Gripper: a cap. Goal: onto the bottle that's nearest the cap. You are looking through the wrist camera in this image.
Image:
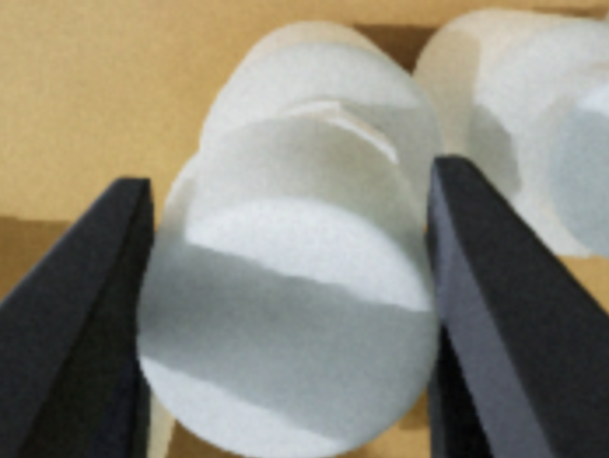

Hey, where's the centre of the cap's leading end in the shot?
(291, 237)
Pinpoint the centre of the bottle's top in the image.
(327, 195)
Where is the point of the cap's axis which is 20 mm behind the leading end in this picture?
(287, 327)
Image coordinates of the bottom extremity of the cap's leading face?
(291, 350)
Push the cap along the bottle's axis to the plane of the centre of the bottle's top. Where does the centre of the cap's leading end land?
(293, 181)
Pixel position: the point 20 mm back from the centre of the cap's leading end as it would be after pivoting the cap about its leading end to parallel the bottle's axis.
(290, 285)
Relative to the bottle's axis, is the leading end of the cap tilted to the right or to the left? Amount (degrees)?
right, 1 deg
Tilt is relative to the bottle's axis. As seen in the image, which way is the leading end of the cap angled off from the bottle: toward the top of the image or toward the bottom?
top
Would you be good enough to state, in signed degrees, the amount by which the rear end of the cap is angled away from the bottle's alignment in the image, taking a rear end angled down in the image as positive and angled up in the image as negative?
+11°
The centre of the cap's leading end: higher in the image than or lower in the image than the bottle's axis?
higher
